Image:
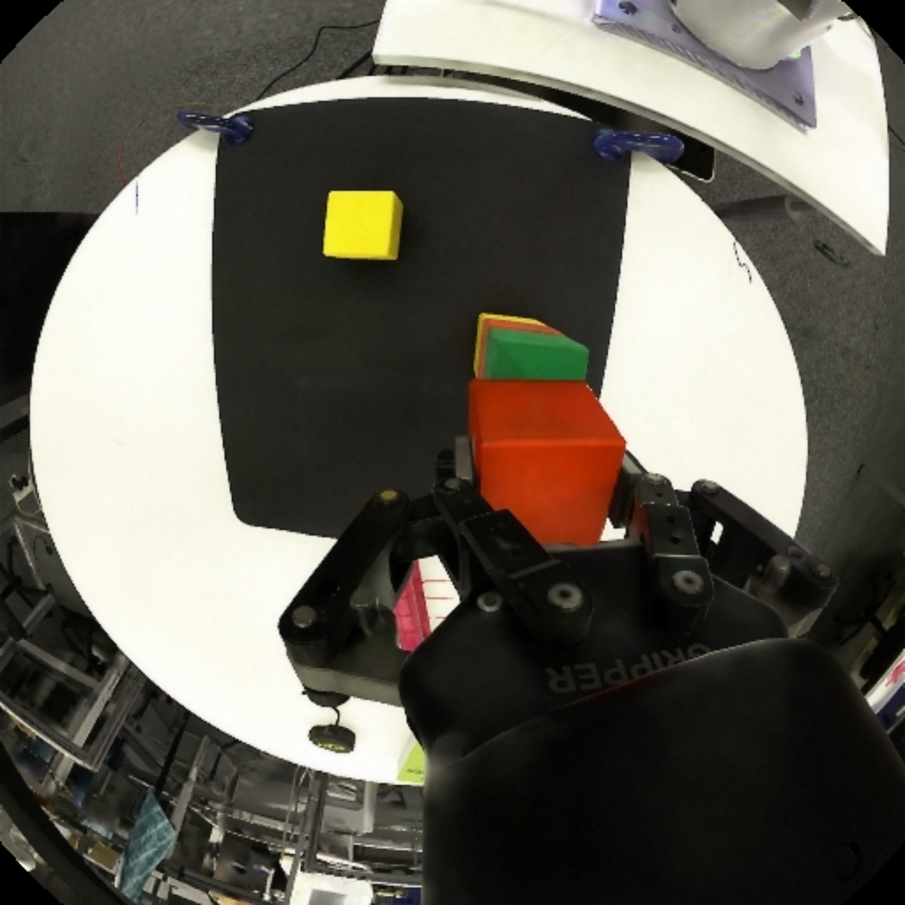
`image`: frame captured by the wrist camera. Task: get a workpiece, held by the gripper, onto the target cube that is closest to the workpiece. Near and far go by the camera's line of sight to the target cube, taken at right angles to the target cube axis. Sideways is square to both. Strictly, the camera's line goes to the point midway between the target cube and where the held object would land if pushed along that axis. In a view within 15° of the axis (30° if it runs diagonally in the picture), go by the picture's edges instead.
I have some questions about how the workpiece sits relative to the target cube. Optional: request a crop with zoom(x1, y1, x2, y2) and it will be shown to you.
zoom(390, 270, 660, 540)
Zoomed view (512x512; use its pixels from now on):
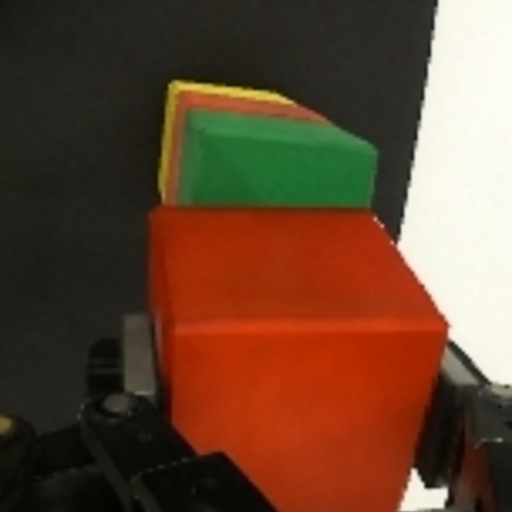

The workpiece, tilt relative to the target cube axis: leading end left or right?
Right

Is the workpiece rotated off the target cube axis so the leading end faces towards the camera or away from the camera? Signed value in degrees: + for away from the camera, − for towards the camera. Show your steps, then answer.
If it were straight, the workpiece would be seen about 23° from end-on
It's seen about 32° from end-on
Its back end leans 32 - 23 = 9° away from the camera, so its leading end points towards the camera
Final answer: -9

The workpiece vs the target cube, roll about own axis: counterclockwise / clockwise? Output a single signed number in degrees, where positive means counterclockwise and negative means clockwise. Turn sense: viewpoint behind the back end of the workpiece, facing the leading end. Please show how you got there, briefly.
Across its leading end, its midline runs from (150, 303) to (357, 301)
Matched to the target cube, that would run from (150, 295) to (355, 309)
So it's rolled about 5° counterclockwise
Final answer: 5

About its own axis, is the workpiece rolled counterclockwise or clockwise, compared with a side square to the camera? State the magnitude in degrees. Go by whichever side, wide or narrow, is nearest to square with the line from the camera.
Clockwise, 19°

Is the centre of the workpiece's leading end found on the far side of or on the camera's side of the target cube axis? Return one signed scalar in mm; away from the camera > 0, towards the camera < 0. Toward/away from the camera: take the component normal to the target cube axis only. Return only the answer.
1.2

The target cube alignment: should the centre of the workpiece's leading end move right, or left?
Right

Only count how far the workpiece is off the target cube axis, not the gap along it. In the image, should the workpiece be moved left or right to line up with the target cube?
Right

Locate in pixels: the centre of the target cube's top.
(281, 226)

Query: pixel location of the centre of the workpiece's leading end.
(256, 302)

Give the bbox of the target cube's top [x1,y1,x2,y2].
[183, 130, 379, 316]

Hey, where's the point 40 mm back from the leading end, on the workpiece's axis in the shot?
(286, 407)

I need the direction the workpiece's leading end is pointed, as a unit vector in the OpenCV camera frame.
[0.00, -0.55, 0.84]

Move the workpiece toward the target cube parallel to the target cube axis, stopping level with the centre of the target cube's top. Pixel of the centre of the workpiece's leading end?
(235, 258)
